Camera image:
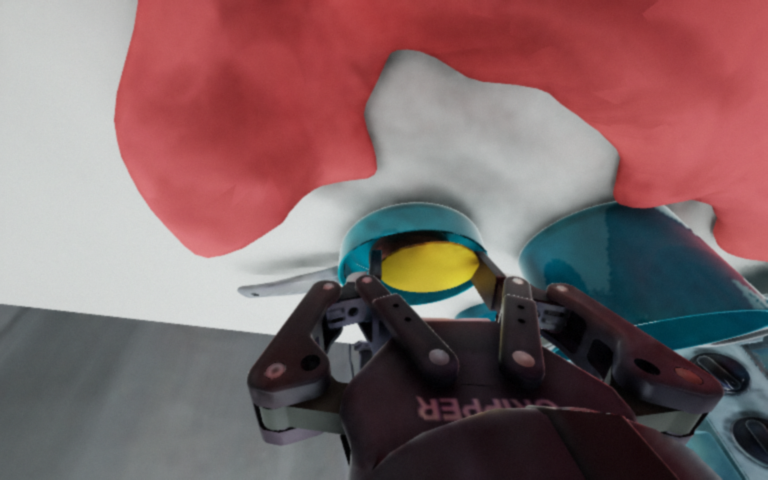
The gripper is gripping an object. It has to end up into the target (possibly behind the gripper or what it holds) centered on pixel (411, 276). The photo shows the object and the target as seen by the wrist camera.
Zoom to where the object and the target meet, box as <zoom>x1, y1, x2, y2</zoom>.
<zoom>300, 30, 650, 380</zoom>
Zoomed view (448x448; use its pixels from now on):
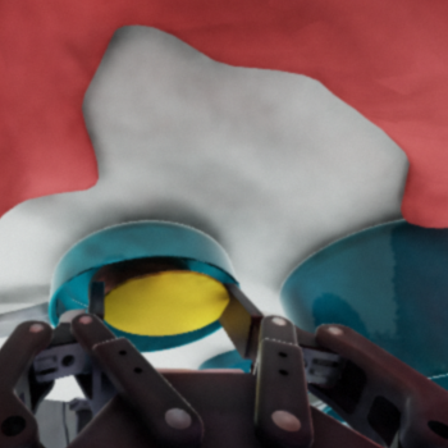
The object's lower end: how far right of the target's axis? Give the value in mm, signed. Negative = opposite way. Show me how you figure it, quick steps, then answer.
Leading end at (162, 305), target at (143, 315)
Gap along the axis ≈ 7.9 mm
Pushed straight in, it lands at (160, 292)
Its miss has a component of 20.3 px right
Scale that way ≈ 1.78 px/mm
Offset = 20.3 / 1.78 = 11.4 mm
Answer: +11.4
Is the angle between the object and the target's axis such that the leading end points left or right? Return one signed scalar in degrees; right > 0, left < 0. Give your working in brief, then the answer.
Leading end at (162, 305)
10 mm back along its center line: (164, 323)
If it were straight, that would be at (165, 323)
The difference has a component of 0.8 px left
At about 2.01 px/mm, that's 0.8 / 2.01 = 0.4 mm
Its tail end leans asin(0.4 / 10) = 2° that way, so its leading end points right
Answer: +2
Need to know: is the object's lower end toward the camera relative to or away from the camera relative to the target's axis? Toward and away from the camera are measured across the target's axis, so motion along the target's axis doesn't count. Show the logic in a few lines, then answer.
Leading end at (162, 305), target at (143, 315)
Gap along the axis ≈ 7.9 mm
Pushed straight in, it lands at (160, 292)
Its miss has a component of 19.7 px toward the camera
Scale that way ≈ 0.88 px/mm
Offset = 19.7 / 0.88 = 22.4 mm
Answer: Toward
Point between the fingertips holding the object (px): (160, 293)
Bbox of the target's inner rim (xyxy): [51, 257, 238, 351]
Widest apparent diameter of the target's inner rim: 189 px
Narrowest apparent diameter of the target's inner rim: 92 px
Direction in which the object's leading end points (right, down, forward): [0.00, -0.81, 0.58]
